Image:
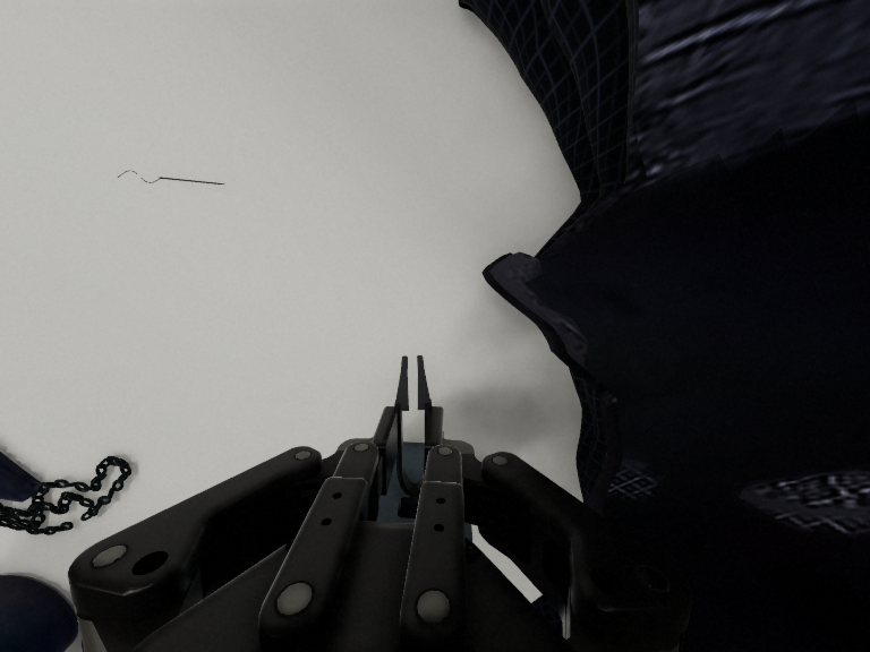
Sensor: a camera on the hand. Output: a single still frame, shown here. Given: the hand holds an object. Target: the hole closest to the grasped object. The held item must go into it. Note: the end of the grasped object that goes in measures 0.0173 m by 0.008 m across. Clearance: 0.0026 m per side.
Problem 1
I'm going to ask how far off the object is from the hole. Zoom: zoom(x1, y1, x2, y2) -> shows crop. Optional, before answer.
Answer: zoom(290, 370, 490, 570)
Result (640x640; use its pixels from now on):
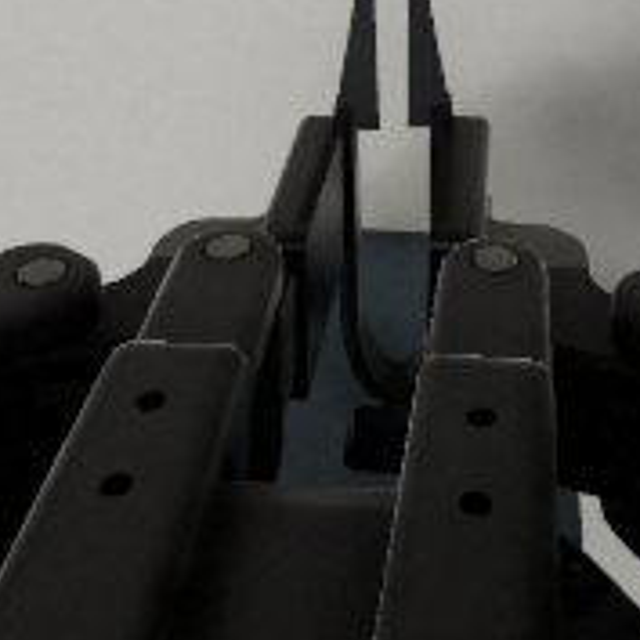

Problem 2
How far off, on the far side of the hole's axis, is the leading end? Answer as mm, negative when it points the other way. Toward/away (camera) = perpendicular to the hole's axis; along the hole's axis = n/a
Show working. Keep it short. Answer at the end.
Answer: Leading end at (397, 390), hole at (417, 440)
Gap along the axis ≈ 2.6 mm
Pushed straight in, it lands at (397, 404)
Its miss has a component of 36.1 px to the far side
Scale that way ≈ 4.82 px/mm
Offset = 36.1 / 4.82 = 7.5 mm
Answer: 7.5

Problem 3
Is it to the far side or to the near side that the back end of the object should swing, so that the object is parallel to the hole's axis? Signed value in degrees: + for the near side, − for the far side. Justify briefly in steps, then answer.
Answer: Leading end at (397, 390)
50 mm back along its center line: (393, 123)
If it were straight, that would be at (403, 111)
The difference has a component of 11.1 px to the near side
At about 3.3 px/mm, that's 11.1 / 3.3 = 3.4 mm
Its back end leans asin(3.4 / 50) = 4° that way, so its leading end points to the far side
Answer: -4

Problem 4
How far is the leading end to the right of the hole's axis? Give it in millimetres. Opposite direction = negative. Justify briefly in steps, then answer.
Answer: Leading end at (397, 390), hole at (417, 440)
Gap along the axis ≈ 2.6 mm
Pushed straight in, it lands at (397, 404)
Its miss has a component of 21.2 px left
Scale that way ≈ 6.27 px/mm
Offset = 21.2 / 6.27 = 3.4 mm
Answer: -3.4

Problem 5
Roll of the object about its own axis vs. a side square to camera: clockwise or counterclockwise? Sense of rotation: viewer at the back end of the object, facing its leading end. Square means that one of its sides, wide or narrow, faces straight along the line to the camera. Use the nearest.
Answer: clockwise

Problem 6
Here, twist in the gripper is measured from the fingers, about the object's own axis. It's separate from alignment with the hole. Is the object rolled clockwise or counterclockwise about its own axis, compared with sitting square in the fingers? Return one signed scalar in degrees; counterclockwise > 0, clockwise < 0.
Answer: 1

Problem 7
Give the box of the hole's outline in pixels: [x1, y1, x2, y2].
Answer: [339, 404, 490, 479]

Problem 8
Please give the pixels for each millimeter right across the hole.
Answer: 6.4

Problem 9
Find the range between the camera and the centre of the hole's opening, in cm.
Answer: 18.9 cm
